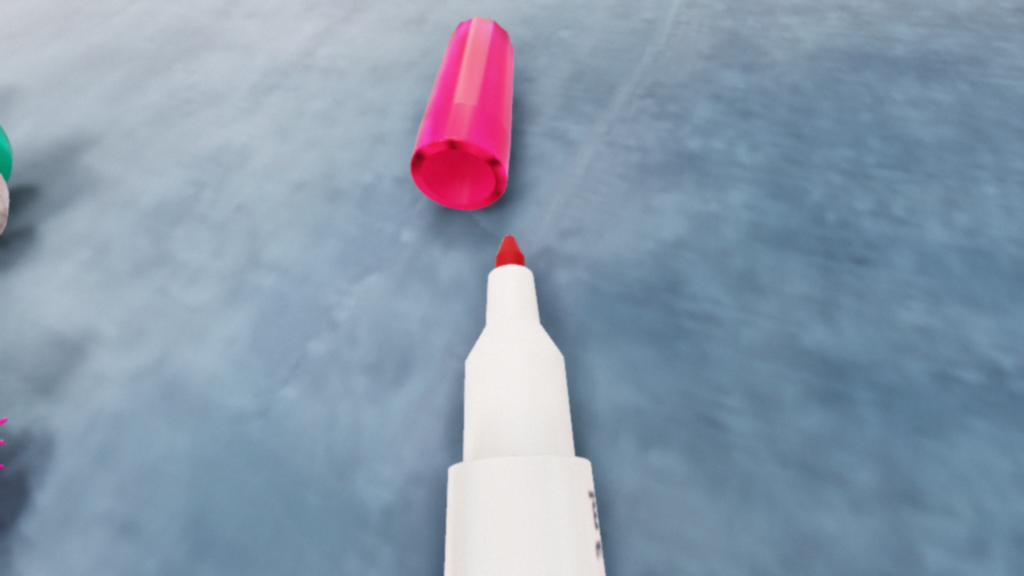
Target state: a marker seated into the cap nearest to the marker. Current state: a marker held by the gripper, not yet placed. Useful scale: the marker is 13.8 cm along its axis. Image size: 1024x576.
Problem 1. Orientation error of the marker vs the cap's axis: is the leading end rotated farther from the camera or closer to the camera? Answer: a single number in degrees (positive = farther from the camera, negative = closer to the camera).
2
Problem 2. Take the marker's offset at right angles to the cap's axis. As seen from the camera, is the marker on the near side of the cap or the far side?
near
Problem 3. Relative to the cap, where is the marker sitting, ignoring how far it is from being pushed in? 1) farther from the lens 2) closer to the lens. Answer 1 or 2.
2
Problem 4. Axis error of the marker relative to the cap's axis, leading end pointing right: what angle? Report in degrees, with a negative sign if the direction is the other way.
-6
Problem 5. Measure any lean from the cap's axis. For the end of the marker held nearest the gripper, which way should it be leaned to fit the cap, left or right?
left
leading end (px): (508, 237)
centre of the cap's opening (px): (458, 178)
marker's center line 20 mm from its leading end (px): (514, 363)
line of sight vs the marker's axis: 52°
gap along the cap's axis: 13.7 mm
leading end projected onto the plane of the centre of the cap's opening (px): (514, 172)
